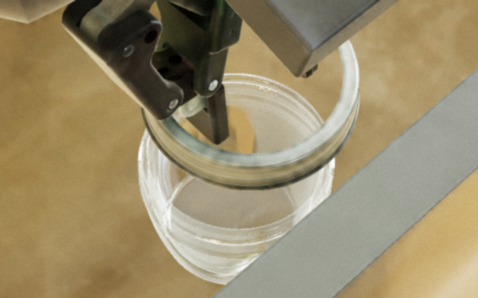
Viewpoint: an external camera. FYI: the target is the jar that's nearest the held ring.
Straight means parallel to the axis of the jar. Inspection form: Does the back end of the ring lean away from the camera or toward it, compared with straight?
The back end leans 3° toward the camera.
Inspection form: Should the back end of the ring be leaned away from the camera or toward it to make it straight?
The back end should be leaned 3° away from the camera.
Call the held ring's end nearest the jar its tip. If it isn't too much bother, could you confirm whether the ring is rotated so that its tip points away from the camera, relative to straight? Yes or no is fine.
Yes
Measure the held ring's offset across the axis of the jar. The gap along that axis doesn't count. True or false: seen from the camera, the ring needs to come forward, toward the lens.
False
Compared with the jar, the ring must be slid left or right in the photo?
Left
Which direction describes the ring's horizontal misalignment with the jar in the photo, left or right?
Right
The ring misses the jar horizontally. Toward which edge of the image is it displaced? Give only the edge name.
right
